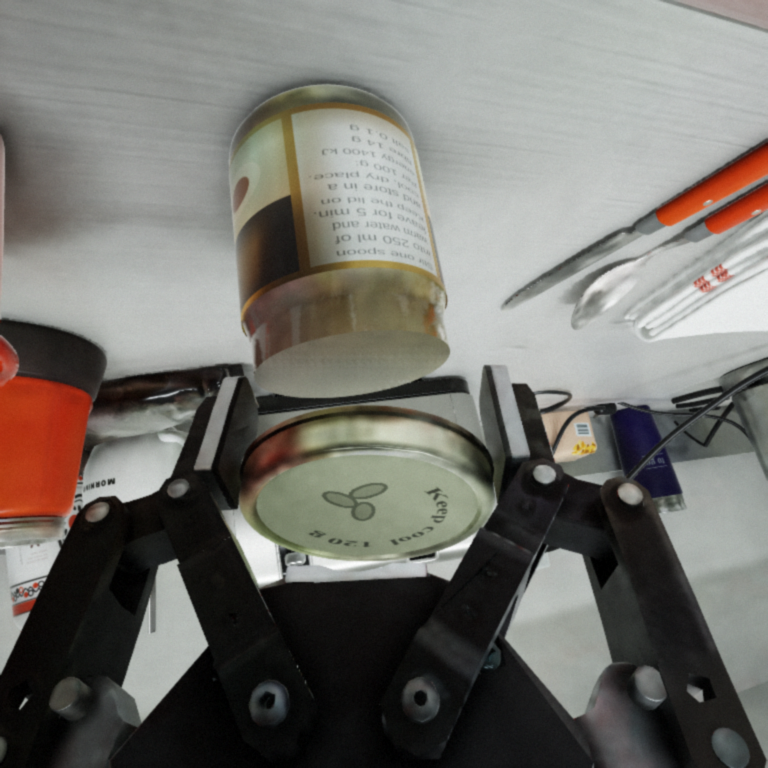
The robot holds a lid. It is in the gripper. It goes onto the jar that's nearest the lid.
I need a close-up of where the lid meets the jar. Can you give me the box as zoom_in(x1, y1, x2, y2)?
zoom_in(190, 230, 630, 670)
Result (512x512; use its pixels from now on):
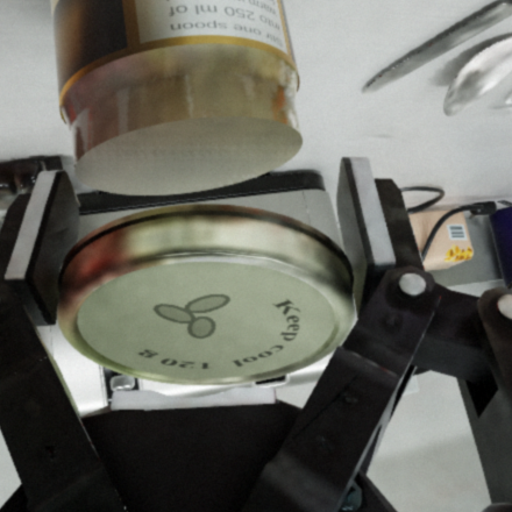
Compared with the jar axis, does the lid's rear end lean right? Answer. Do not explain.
no
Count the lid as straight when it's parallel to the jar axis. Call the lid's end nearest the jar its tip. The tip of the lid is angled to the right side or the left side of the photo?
It is angled to the right side.
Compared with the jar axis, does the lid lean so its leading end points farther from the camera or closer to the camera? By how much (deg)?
24° farther
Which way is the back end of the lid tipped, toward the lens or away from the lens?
Toward the lens
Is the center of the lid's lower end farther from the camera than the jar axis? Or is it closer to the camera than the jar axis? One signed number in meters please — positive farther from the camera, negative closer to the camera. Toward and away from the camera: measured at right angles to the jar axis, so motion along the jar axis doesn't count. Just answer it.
-0.0118
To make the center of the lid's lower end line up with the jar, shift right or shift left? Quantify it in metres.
0.0006 m right
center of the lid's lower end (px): (207, 291)
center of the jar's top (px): (190, 162)
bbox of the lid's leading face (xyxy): [59, 203, 352, 351]
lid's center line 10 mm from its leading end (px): (206, 326)
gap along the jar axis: 0.0393 m
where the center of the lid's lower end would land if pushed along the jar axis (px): (186, 149)
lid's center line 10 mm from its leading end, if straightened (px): (212, 330)
